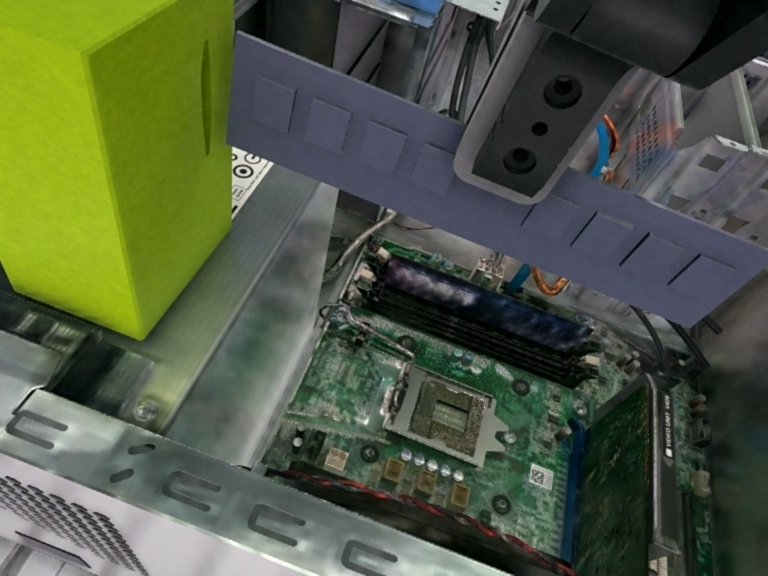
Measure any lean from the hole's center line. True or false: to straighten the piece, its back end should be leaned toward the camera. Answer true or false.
true
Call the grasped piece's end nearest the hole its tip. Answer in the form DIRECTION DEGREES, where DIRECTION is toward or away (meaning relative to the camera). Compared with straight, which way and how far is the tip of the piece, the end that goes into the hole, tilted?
toward 5
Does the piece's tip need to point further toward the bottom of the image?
Yes
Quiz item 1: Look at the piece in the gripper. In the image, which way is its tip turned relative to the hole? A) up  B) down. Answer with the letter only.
A
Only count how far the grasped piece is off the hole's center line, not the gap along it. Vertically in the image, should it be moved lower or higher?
Lower
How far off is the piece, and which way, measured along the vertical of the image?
4.4 mm toward the top
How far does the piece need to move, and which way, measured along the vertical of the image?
4.4 mm toward the bottom
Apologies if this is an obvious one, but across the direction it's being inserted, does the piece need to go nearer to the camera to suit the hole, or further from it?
further
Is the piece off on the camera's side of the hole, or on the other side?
the camera's side
